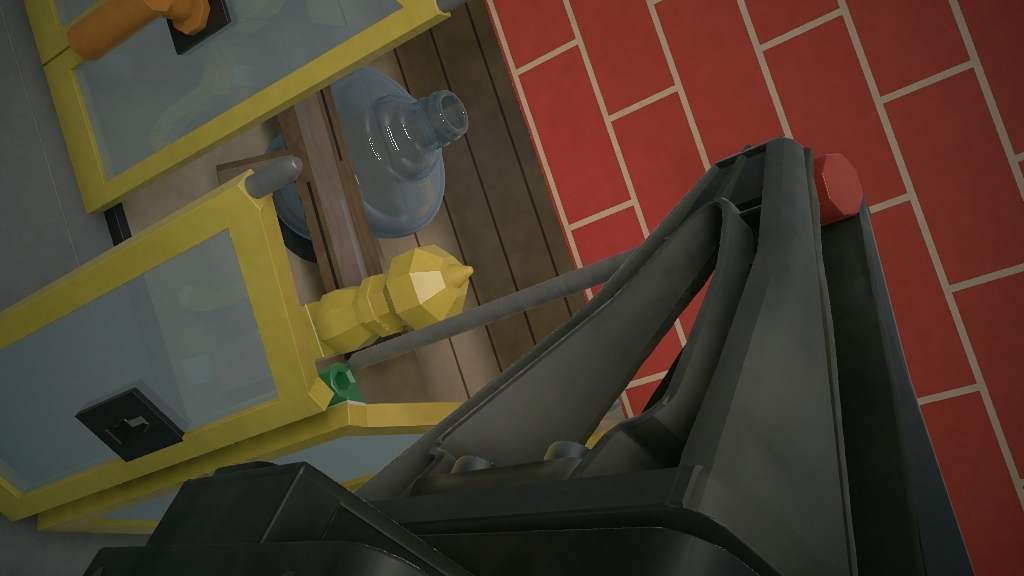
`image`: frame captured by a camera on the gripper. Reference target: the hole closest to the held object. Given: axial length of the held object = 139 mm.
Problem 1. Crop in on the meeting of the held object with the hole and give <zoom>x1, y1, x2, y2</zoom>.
<zoom>320, 290, 470, 440</zoom>
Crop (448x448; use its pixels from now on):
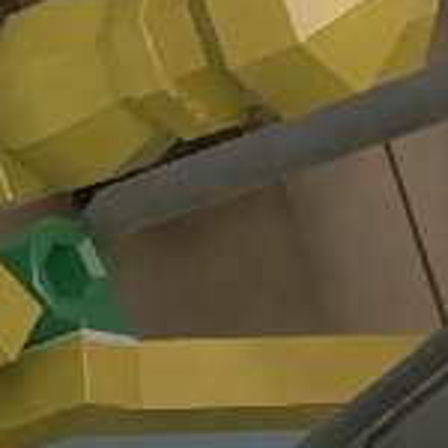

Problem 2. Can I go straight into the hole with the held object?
No. Tilt the held object's rear end 16° farther from the camera, pivoting on its leading end. Shift the held object 3.2 mm down in the image and 1.5 mm closer to the camera. Then slide it straight in.
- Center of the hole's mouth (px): [73, 269]
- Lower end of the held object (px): [88, 220]
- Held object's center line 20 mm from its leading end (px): [220, 172]
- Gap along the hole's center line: 1.9 mm
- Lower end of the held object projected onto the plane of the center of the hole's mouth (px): [71, 227]
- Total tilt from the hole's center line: 16°
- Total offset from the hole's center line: 3.6 mm
